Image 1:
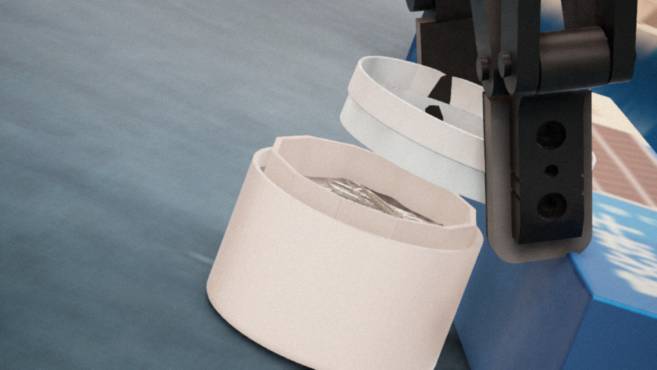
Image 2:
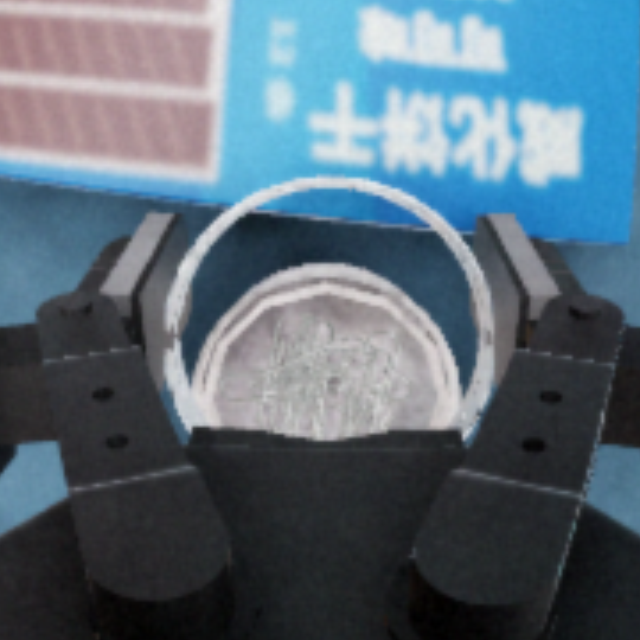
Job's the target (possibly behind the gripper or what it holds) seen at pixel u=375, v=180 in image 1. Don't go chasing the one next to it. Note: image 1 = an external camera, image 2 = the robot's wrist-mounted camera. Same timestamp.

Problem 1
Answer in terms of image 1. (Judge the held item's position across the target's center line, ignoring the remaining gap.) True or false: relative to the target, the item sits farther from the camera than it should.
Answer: True
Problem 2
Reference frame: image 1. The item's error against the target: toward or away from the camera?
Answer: Away
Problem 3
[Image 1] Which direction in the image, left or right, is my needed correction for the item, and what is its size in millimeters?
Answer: Left, 15.5 mm
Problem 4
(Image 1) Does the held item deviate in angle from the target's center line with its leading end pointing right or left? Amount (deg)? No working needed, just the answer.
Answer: Left, 2°
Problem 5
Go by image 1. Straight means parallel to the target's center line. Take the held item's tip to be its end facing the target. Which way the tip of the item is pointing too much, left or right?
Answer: It points too much to the left.
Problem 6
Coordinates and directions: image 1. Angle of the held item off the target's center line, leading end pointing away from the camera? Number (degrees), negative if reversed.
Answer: -1
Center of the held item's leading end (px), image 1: (455, 162)
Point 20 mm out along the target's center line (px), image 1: (405, 100)
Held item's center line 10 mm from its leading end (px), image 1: (472, 122)
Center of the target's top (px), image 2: (326, 408)
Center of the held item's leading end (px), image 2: (329, 337)
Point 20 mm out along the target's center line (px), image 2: (326, 433)
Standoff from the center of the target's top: 9.6 mm
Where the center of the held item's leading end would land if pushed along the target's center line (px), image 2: (329, 330)
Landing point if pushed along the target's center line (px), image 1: (440, 199)
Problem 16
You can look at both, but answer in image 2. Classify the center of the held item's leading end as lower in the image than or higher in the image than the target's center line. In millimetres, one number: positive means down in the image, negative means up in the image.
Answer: -16.2
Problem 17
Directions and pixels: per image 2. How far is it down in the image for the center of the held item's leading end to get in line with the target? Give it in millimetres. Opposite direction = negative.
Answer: 16.2
